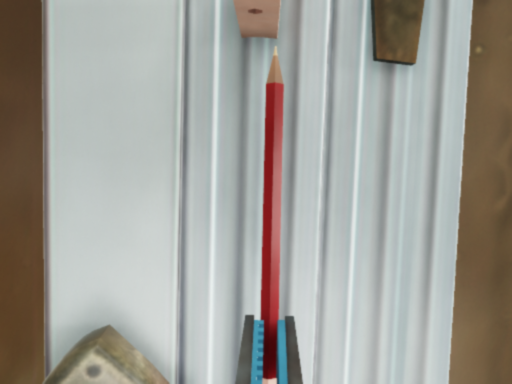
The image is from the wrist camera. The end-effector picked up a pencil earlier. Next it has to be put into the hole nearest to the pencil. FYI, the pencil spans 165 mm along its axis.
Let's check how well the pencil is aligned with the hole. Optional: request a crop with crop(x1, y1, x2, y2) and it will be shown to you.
crop(220, 0, 380, 160)
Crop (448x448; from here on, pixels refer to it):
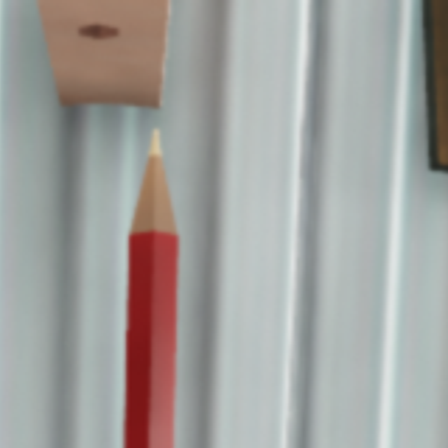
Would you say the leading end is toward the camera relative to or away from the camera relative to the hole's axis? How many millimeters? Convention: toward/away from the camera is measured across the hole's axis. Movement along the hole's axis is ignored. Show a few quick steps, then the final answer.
Leading end at [155, 129], hole at [98, 31]
Gap along the axis ≈ 13.6 mm
Pushed straight in, it lands at [159, 32]
Its miss has a component of 1.1 px toward the camera
Scale that way ≈ 2.3 px/mm
Offset = 1.1 / 2.3 = 0.5 mm
=> toward, 0.5 mm
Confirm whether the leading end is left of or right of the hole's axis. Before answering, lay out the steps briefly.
Leading end at [155, 129], hole at [98, 31]
Gap along the axis ≈ 13.6 mm
Pushed straight in, it lands at [159, 32]
Its miss has a component of 60.8 px right
Scale that way ≈ 6.93 px/mm
Offset = 60.8 / 6.93 = 8.8 mm
=> right
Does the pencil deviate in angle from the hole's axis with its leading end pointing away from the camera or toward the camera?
away
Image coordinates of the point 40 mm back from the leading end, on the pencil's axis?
[149, 403]
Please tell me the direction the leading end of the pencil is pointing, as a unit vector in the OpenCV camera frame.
[0.02, -1.00, 0.03]
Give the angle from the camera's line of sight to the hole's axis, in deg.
72°
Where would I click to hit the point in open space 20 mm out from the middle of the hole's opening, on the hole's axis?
[93, 173]
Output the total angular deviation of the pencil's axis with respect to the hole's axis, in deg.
7°
